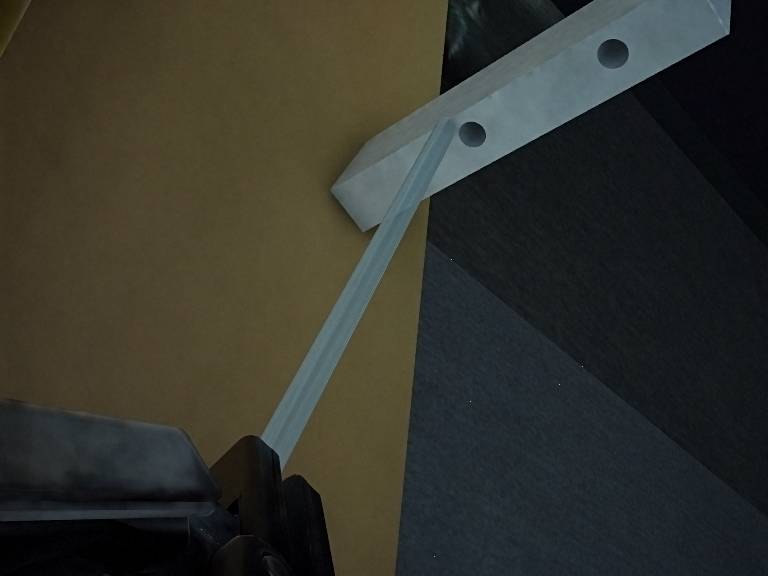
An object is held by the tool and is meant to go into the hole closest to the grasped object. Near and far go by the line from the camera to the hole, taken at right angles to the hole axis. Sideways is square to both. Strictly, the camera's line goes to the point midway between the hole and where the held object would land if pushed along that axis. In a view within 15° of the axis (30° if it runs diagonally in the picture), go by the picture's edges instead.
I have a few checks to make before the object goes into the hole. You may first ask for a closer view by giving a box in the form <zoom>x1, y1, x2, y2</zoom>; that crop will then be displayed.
<zoom>380, 70, 510, 200</zoom>
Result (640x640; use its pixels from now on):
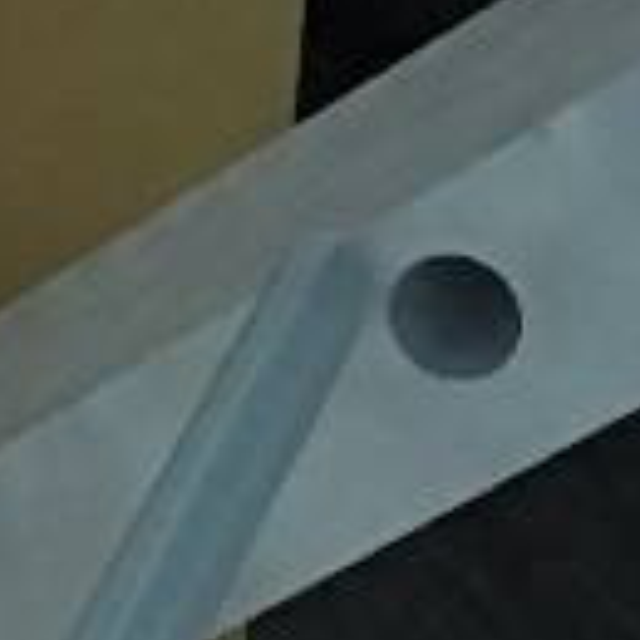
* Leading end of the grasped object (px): (329, 279)
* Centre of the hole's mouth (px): (454, 317)
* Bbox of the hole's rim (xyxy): [388, 254, 521, 379]
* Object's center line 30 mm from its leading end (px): (201, 518)
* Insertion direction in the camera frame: [0.32, -0.56, 0.77]
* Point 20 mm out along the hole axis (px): (367, 472)
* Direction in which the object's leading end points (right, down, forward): [0.29, -0.57, 0.77]
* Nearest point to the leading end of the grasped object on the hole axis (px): (453, 319)
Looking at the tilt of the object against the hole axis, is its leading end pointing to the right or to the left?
Left
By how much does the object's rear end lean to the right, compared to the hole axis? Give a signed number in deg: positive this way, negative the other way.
2
